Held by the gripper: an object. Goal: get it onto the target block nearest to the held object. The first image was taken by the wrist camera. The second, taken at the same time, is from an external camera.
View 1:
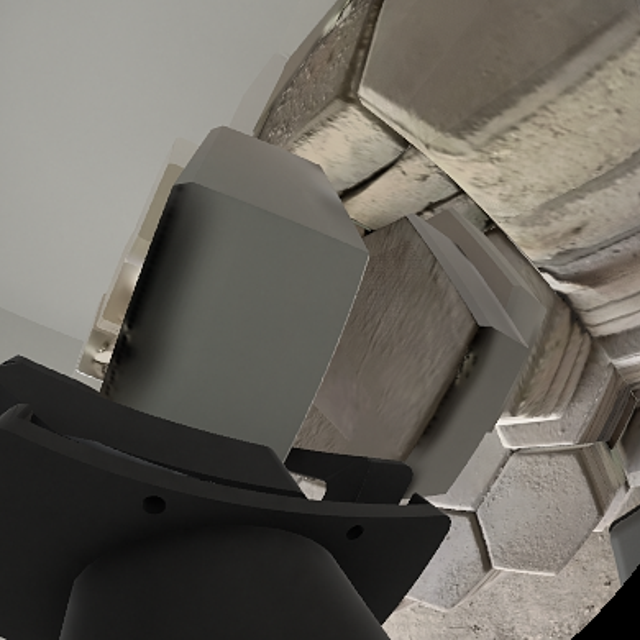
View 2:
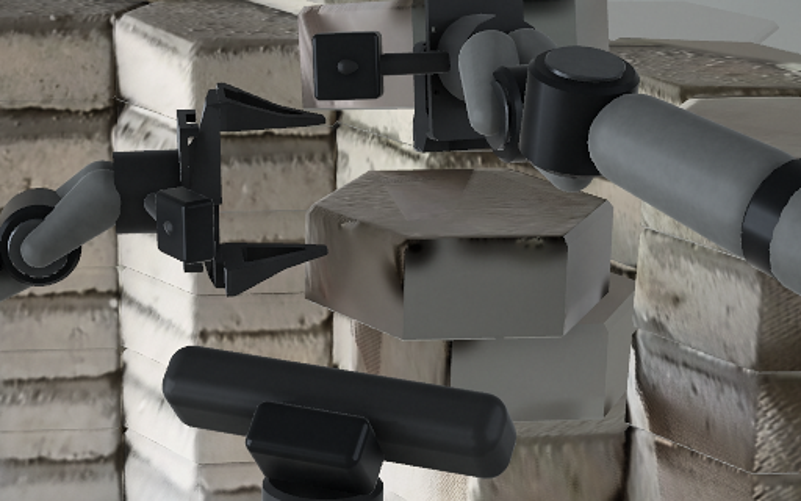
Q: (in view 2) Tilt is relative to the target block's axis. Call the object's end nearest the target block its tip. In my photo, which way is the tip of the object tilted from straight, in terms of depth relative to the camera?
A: Toward the camera

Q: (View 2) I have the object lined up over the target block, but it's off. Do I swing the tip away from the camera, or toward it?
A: Away from the camera.

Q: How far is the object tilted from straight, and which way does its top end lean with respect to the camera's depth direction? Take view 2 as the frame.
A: 11 degrees, top end away from the camera

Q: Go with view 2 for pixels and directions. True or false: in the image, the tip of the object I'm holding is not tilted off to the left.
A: True

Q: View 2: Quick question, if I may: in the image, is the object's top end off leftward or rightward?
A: It is off 5° leftward.

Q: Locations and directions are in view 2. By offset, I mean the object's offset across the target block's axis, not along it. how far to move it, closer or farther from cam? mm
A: farther, 13.8 mm

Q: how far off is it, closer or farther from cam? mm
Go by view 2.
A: closer, 13.8 mm

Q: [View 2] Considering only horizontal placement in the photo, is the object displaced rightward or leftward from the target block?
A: It's displaced leftward.

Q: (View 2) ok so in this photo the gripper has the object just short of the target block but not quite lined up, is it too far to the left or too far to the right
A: too far to the left

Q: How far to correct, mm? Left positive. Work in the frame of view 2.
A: -4.7 mm
